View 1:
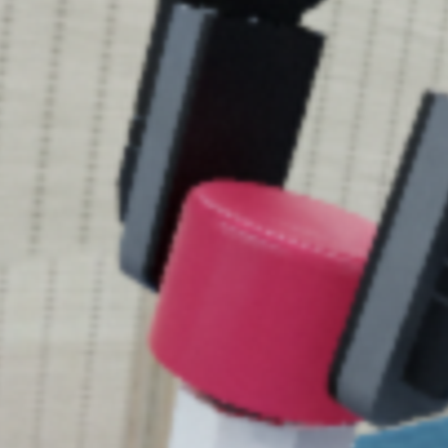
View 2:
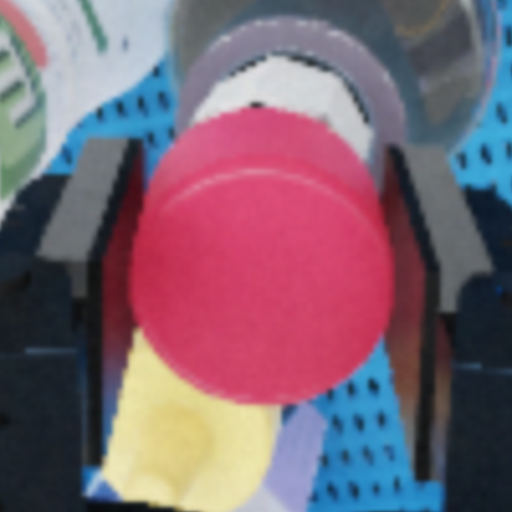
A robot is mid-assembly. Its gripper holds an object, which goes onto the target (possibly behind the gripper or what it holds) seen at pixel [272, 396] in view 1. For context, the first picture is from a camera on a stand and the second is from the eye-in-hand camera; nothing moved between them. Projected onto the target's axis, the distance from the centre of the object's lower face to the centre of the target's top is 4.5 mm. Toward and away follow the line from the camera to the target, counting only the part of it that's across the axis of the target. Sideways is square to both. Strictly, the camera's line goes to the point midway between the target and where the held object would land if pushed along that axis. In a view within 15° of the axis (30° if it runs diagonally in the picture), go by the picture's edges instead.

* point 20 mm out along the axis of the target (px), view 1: [299, 247]
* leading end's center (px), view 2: [261, 220]
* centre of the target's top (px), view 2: [265, 182]
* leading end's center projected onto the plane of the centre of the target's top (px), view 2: [266, 208]
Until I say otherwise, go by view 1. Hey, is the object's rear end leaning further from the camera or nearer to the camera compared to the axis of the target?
nearer
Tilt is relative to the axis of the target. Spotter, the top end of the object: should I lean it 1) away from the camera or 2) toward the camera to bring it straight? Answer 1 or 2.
1
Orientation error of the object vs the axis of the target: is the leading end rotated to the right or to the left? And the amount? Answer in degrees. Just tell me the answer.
left, 8°
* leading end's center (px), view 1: [262, 366]
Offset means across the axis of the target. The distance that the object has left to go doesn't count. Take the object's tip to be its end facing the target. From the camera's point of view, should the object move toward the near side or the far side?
Toward the far side.
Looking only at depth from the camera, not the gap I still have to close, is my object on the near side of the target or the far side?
It's on the near side.
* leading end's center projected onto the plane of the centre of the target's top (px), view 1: [256, 400]
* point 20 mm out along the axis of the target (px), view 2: [238, 242]
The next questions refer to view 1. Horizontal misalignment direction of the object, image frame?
left
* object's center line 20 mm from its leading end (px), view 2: [261, 288]
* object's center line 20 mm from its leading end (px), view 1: [311, 220]
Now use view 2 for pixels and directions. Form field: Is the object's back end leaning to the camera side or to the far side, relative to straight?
The back end leans 4° to the camera side.
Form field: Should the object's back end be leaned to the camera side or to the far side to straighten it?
The back end should be leaned 4° to the far side.
